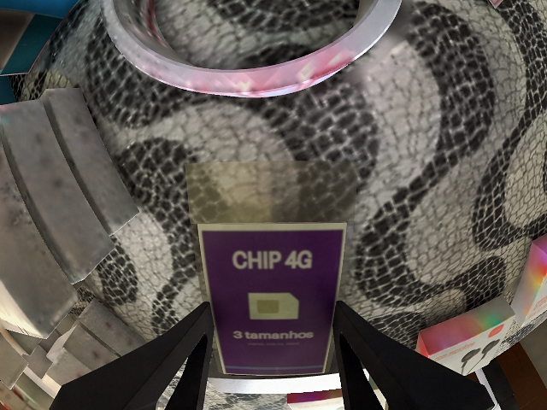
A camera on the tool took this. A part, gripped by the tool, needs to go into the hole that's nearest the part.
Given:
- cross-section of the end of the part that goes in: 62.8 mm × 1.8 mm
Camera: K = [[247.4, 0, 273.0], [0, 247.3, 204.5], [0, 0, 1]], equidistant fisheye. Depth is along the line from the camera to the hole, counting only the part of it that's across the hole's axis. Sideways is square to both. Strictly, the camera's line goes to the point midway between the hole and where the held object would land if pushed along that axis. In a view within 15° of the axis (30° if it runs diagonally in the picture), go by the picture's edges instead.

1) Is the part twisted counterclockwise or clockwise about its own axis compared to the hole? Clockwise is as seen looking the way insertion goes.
counterclockwise
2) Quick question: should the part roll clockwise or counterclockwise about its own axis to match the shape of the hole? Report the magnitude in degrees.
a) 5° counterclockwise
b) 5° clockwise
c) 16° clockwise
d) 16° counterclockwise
b
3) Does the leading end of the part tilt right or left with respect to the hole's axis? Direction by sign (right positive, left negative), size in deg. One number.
-14
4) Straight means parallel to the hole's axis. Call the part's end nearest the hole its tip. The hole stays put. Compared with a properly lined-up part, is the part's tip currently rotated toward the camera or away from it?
The tip is rotated 2° toward the camera.
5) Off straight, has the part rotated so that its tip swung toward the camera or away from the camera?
Toward the camera
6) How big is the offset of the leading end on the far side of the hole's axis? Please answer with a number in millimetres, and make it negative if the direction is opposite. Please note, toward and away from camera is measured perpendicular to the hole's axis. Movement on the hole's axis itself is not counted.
-9.4
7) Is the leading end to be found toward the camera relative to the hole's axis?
yes
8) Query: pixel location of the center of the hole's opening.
(274, 373)
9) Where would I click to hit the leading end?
(273, 374)
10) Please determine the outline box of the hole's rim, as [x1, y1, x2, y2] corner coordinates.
[227, 368, 325, 375]
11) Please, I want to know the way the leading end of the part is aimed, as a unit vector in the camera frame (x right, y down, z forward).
[0.01, 0.96, 0.27]
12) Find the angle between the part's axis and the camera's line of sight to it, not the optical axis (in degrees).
35°
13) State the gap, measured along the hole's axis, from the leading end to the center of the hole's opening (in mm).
15.3 mm
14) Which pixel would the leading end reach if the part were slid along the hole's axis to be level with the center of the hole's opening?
(279, 385)
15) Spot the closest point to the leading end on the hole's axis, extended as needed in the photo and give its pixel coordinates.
(268, 362)
